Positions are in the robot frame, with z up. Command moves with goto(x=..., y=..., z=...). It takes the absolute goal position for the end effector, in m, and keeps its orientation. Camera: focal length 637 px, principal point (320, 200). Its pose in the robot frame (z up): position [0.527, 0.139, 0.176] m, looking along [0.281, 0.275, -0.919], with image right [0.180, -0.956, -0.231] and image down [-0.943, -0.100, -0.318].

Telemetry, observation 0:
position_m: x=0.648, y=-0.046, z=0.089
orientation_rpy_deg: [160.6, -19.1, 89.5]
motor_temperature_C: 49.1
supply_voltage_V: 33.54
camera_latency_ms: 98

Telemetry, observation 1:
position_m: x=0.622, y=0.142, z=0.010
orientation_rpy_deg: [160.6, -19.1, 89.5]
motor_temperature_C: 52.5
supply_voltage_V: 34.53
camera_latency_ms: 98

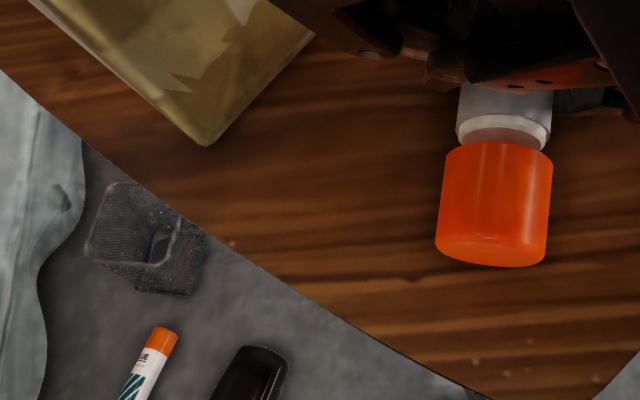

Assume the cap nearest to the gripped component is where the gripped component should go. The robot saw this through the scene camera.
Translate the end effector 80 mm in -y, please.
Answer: goto(x=0.622, y=0.062, z=0.010)
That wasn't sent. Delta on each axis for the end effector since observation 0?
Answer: x=-0.026, y=0.188, z=-0.079
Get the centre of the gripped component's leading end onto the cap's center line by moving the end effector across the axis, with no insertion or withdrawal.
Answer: goto(x=0.622, y=0.142, z=0.010)
